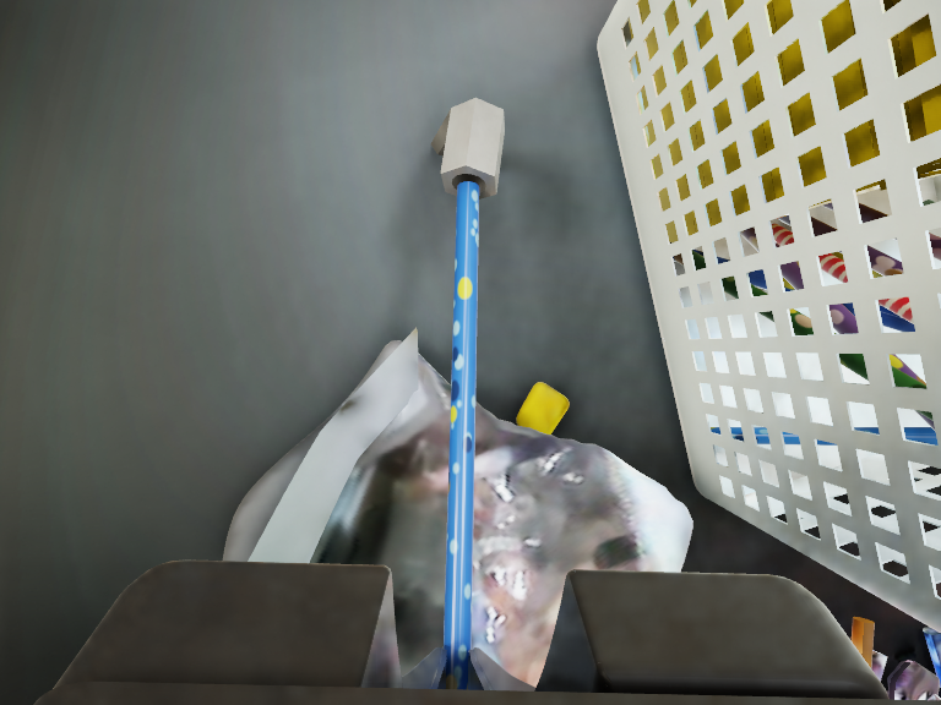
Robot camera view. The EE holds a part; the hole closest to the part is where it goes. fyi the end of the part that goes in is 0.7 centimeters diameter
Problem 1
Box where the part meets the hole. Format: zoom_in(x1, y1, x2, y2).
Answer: zoom_in(370, 150, 520, 300)
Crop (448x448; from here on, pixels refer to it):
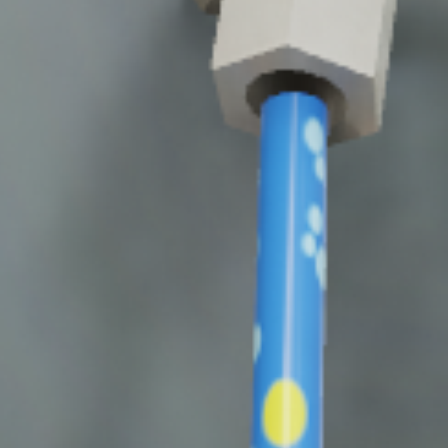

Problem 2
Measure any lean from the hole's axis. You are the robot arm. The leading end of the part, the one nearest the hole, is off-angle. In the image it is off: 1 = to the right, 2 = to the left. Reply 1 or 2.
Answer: 2

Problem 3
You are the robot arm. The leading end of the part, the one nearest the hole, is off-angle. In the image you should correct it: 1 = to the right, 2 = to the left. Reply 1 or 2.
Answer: 1

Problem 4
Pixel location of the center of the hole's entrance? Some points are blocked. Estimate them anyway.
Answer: (296, 101)

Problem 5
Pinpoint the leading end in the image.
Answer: (294, 109)

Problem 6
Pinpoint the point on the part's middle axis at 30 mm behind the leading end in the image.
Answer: (288, 374)

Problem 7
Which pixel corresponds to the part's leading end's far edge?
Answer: (291, 128)

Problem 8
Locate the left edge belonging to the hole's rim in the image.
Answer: (244, 93)

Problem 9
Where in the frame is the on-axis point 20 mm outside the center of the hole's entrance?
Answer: (271, 271)

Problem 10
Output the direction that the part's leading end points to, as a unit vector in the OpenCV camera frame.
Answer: [0.02, -0.96, 0.29]

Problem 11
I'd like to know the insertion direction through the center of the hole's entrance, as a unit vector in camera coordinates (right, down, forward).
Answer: [0.12, -0.94, 0.31]

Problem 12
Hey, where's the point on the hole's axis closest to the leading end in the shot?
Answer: (295, 105)
